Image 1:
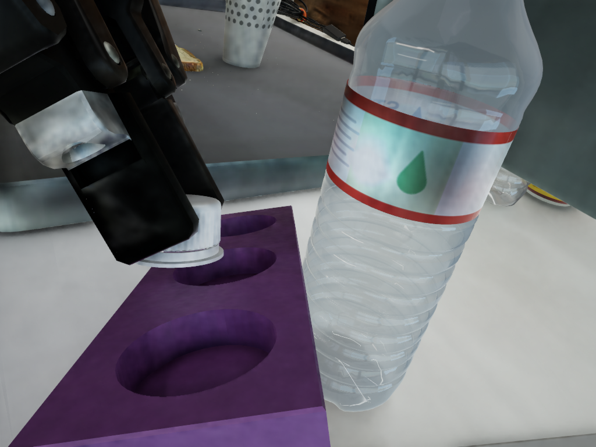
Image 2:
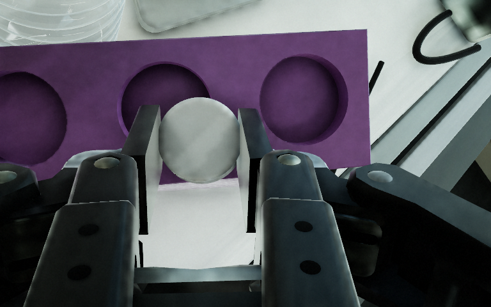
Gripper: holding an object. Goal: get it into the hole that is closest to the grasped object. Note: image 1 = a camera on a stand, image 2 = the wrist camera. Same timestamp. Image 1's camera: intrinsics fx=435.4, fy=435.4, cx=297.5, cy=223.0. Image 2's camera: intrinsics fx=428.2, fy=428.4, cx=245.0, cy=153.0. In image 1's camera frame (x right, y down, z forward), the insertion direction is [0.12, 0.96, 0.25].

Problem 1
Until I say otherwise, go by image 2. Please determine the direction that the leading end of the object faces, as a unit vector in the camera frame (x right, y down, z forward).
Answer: [-0.06, 0.05, 1.00]
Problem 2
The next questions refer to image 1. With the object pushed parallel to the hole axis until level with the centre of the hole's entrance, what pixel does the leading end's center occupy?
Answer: [181, 282]
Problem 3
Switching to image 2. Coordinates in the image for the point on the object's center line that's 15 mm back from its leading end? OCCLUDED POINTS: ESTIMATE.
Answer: [200, 139]
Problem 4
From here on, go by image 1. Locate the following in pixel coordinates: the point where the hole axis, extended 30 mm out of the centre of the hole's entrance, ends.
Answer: [208, 171]
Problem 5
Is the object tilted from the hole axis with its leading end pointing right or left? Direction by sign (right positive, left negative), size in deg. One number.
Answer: -11
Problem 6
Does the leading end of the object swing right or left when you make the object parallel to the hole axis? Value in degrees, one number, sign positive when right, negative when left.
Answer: 11
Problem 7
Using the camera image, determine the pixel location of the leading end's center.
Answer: [175, 255]
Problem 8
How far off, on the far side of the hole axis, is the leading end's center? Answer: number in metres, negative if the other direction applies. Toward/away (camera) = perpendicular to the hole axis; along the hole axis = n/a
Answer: -0.008
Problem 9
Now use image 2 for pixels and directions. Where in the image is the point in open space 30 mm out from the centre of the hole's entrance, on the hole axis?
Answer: [161, 111]
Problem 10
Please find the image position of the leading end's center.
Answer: [202, 143]
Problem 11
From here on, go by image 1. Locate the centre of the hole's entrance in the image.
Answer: [225, 264]
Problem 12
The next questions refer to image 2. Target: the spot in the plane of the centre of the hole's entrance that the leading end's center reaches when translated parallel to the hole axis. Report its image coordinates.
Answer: [201, 140]
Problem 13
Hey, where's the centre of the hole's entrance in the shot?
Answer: [165, 109]
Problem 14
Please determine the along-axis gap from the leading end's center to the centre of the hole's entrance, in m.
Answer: 0.008 m
